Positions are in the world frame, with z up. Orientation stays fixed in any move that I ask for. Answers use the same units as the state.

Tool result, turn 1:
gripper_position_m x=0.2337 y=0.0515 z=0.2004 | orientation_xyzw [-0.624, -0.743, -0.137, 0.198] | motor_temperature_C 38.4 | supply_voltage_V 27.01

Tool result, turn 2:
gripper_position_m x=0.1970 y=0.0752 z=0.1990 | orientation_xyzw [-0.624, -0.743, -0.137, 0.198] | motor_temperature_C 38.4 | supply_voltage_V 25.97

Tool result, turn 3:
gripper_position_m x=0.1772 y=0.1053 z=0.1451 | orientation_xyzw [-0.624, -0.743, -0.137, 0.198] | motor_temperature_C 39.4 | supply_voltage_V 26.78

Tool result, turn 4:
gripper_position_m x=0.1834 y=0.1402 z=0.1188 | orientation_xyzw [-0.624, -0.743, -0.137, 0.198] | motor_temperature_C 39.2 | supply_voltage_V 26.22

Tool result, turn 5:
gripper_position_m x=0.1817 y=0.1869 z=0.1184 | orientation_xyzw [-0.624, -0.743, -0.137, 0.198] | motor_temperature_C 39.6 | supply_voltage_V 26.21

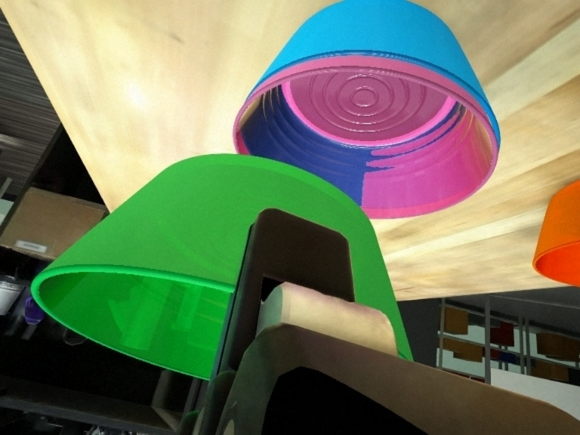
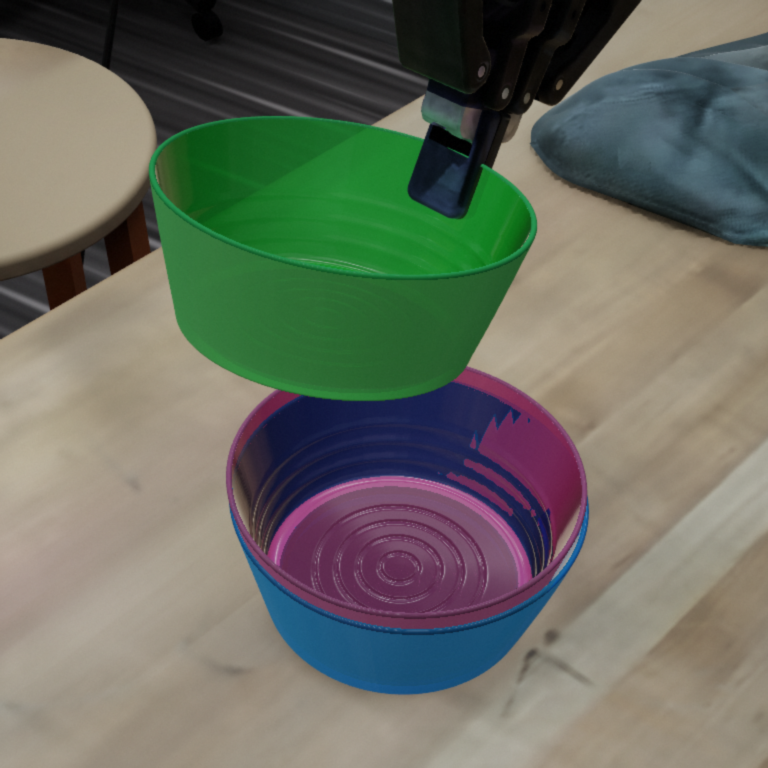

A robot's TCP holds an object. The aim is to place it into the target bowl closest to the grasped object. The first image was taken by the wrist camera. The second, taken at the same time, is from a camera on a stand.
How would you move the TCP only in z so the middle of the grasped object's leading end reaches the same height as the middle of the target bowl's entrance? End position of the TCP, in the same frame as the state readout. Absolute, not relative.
x=0.1817 y=0.1869 z=0.0736
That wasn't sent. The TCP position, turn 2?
x=0.1970 y=0.0752 z=0.1990
